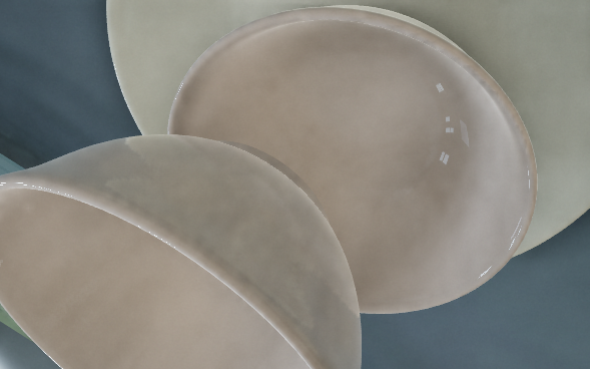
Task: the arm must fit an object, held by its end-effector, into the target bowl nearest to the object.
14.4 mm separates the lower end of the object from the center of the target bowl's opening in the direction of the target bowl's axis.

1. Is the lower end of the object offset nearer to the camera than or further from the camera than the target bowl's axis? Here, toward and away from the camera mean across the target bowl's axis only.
further
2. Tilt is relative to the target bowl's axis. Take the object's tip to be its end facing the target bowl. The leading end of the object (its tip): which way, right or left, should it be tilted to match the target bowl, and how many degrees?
Left, 9°
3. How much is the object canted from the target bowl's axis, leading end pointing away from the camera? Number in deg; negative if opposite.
-9
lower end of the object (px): (253, 208)
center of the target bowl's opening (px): (338, 186)
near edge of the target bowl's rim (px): (411, 36)
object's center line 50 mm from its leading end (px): (156, 340)
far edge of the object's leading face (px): (239, 253)
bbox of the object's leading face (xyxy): [181, 139, 332, 269]
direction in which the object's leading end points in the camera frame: [0.47, -0.65, 0.60]
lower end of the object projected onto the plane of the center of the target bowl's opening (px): (268, 179)
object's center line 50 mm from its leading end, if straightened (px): (187, 340)
